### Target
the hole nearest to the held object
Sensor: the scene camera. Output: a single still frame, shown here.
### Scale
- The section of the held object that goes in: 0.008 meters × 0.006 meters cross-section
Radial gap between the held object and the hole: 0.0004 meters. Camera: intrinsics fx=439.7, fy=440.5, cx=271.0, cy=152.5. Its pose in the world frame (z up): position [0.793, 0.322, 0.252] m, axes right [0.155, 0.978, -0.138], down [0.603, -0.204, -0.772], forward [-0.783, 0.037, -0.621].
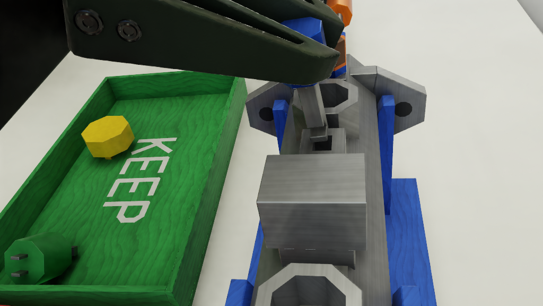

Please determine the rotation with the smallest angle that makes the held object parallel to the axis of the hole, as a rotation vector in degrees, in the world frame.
[-7, -2, 0]
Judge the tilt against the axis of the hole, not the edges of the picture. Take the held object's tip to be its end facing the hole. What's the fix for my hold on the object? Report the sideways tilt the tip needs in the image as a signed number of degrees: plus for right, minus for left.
-6°
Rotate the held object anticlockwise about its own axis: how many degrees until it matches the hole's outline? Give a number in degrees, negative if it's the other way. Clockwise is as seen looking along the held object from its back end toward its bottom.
0
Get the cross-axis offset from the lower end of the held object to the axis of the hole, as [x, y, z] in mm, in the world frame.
[3.3, 0.1, 0.0]
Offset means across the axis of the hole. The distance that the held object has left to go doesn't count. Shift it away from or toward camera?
Toward
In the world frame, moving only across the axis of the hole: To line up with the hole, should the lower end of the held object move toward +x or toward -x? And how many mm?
3.3 mm +x
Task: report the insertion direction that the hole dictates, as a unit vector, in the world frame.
[0.00, 0.00, -1.00]
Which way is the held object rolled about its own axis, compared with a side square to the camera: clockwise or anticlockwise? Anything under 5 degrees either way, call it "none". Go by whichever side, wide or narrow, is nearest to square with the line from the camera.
clockwise
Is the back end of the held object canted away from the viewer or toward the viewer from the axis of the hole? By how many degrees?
3 degrees toward
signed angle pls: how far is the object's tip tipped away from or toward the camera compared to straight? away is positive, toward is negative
+3°
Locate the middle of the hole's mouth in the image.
[322, 143]
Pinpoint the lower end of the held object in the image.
[319, 134]
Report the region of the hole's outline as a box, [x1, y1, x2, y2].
[312, 135, 332, 150]
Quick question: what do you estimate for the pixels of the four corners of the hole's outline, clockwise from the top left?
[313, 135], [332, 135], [331, 150], [312, 150]
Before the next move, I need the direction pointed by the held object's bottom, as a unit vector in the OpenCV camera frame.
[0.25, 0.72, 0.65]
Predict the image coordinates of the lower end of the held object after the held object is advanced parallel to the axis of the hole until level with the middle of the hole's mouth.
[319, 137]
